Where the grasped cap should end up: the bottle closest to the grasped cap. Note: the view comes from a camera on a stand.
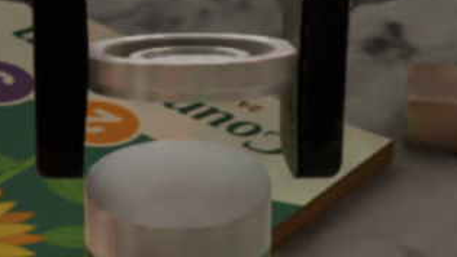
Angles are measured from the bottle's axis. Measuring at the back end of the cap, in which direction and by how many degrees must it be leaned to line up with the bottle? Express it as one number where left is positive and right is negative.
-2°
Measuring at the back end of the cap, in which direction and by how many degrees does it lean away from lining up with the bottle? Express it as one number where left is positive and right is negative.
+2°
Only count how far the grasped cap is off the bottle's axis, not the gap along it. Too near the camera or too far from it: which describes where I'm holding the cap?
Too far from it.
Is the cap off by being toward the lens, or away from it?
Away from the lens, 2.5 mm.
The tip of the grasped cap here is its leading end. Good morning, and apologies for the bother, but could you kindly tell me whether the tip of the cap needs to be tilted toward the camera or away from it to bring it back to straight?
Away
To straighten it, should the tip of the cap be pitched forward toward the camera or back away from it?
The tip should be pitched back away from the camera.
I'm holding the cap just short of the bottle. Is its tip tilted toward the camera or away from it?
Toward the camera.
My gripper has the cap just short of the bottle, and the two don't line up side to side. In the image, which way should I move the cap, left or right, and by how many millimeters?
Left, 1.6 mm
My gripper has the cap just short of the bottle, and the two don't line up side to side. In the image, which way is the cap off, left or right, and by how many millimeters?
Right, 1.6 mm
